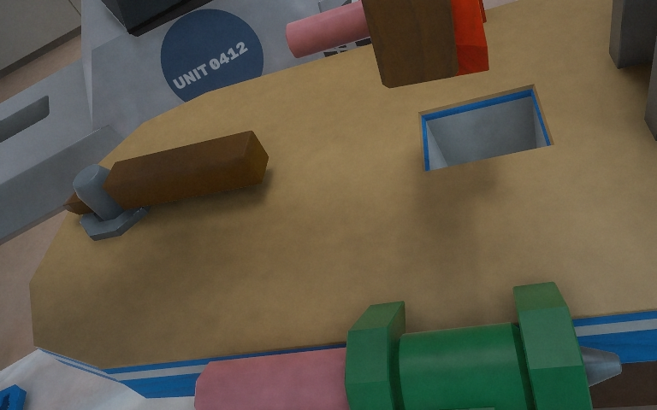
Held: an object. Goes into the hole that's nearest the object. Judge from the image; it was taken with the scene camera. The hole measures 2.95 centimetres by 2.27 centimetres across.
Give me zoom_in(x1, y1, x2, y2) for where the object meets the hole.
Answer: zoom_in(270, 0, 620, 350)
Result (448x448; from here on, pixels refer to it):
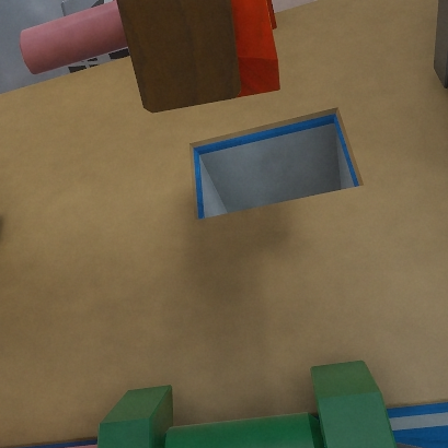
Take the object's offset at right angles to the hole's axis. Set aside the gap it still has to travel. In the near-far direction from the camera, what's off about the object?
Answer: It's too near the camera.
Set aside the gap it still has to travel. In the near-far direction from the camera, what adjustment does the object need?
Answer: Move it farther from the camera.
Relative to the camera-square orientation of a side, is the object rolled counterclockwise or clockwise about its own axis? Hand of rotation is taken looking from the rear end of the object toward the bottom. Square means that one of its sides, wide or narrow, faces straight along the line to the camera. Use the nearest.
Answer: clockwise
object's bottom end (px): (209, 69)
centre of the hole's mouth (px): (268, 162)
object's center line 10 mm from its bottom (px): (201, 17)
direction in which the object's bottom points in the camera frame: [0.28, 0.64, 0.71]
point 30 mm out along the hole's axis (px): (242, 35)
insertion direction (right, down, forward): [0.35, 0.64, 0.68]
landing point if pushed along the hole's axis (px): (239, 186)
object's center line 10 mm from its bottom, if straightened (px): (196, 18)
